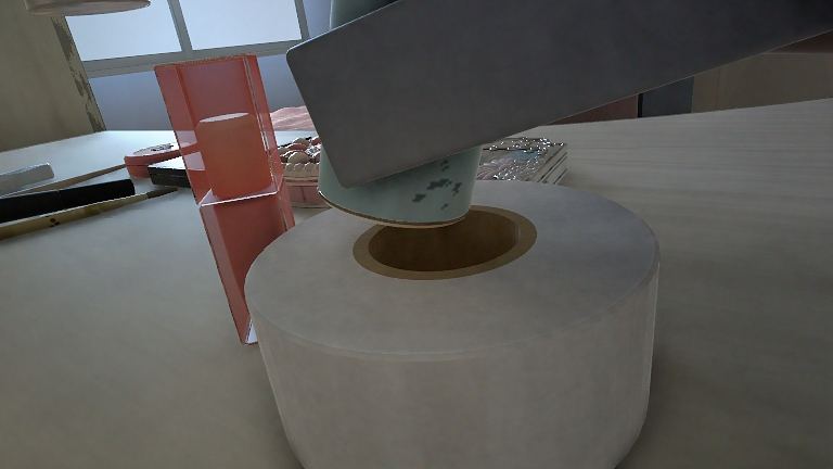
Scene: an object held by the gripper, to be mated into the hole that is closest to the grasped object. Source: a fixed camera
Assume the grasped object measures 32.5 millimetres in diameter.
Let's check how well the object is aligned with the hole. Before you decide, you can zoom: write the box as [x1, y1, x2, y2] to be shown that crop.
[170, 0, 590, 420]
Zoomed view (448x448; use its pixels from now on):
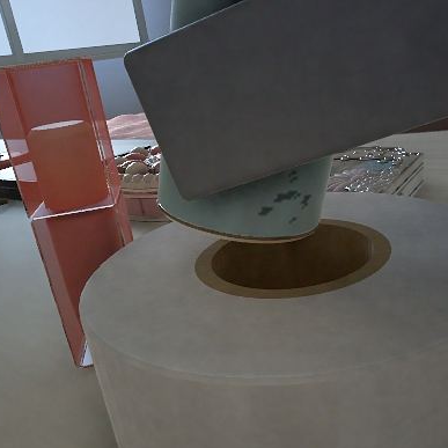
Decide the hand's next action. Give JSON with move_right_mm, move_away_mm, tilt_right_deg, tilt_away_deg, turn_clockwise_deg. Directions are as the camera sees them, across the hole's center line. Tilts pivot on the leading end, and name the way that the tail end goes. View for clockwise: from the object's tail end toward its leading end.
{"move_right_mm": 9.5, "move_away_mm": -0.8, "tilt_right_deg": -16, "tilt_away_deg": 0, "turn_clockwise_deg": 0}
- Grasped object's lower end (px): [238, 214]
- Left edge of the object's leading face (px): [157, 203]
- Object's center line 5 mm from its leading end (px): [242, 190]
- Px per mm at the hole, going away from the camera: 1.9
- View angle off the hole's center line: 67 deg
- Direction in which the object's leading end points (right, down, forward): [-0.15, 0.92, 0.37]
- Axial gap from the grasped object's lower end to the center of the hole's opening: 9.2 mm
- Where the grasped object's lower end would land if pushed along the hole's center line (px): [245, 256]
